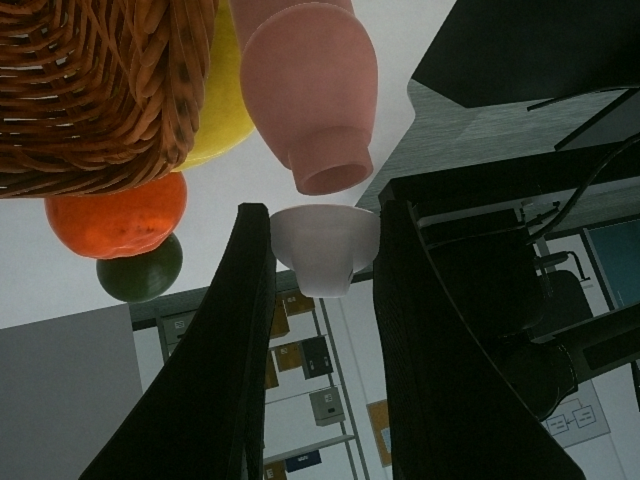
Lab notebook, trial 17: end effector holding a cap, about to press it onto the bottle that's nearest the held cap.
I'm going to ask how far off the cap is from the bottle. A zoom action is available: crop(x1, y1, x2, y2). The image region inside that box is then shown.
crop(220, 150, 430, 360)
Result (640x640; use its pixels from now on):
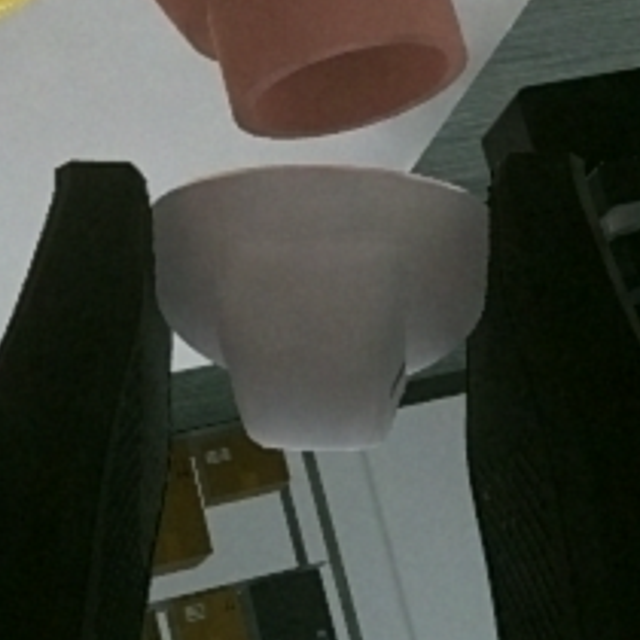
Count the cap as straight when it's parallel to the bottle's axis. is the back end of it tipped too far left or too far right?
left
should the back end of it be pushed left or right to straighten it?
right
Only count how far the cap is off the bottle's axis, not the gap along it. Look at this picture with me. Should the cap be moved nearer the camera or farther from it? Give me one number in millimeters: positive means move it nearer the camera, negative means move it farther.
+8 mm
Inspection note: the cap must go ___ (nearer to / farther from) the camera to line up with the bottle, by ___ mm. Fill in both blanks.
Nearer to, 8 mm
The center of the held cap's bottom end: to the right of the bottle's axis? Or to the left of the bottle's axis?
left
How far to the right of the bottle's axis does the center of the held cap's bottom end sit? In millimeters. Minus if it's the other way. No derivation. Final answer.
-5
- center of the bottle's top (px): (351, 90)
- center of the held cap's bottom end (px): (322, 210)
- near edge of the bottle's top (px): (341, 45)
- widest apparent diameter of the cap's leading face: 345 px
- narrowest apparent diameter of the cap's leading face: 90 px
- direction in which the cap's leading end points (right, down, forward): [0.03, -0.97, 0.22]
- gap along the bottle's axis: 7 mm
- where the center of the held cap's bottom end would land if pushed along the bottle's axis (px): (302, 137)
